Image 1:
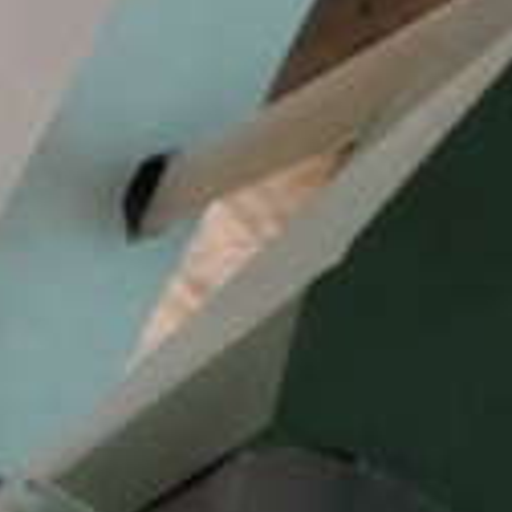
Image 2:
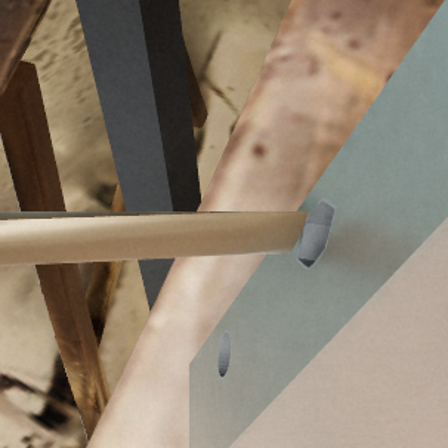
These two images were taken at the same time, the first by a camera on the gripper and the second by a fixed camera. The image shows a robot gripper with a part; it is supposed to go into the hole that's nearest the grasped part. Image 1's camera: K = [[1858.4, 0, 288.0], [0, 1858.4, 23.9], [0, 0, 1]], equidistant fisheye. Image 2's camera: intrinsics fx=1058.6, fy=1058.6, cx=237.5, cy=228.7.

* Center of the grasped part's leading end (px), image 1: (153, 200)
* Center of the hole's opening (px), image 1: (154, 195)
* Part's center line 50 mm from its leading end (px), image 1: (344, 104)
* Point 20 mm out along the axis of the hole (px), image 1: (224, 187)
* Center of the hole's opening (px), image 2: (315, 234)
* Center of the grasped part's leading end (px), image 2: (299, 232)
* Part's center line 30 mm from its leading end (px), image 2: (97, 237)
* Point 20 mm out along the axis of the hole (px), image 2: (188, 216)
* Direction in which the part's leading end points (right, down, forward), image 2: [0.98, -0.02, 0.20]
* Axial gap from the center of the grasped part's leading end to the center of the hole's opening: 3.2 mm
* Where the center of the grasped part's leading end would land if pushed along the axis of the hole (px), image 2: (319, 235)
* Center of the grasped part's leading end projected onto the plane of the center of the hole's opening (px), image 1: (143, 201)
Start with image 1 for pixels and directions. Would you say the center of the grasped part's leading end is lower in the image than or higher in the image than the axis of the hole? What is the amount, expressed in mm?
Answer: Lower, 0.7 mm
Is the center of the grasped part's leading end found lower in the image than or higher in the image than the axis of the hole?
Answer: Lower
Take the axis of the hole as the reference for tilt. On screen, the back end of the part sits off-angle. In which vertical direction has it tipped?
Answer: Up
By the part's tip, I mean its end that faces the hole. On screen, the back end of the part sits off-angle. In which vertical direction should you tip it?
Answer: Down
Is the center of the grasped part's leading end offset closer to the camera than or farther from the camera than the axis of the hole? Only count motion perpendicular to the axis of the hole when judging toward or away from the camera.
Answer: Closer
